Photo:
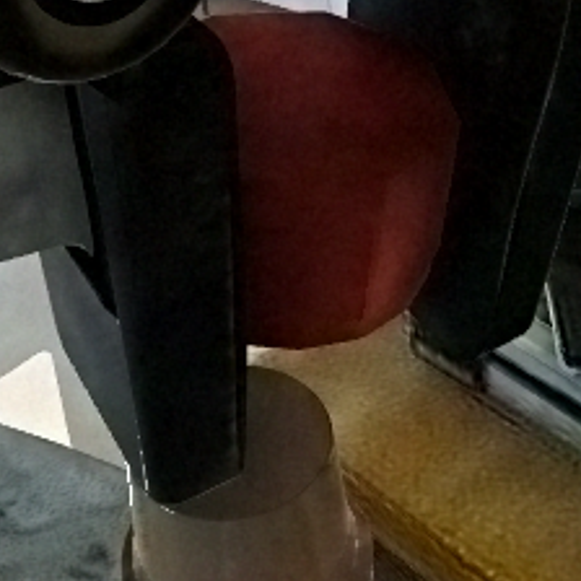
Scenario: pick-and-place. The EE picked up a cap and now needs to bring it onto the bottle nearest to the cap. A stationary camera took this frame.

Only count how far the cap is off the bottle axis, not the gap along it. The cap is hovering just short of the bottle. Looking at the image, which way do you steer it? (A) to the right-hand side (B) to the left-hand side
B
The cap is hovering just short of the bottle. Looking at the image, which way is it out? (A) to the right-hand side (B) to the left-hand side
A
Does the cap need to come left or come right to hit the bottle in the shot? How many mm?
Left, 6.3 mm
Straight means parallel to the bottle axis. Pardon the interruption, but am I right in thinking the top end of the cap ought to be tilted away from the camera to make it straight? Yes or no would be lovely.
Yes
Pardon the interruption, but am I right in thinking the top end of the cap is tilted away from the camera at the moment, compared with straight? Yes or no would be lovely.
No
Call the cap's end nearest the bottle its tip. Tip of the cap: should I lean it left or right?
Right.
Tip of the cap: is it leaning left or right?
Left.
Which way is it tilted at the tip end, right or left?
left
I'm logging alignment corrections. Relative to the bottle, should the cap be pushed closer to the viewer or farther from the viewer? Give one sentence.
It should be pushed closer to the viewer.
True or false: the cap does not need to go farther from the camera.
True
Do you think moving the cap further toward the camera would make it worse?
No
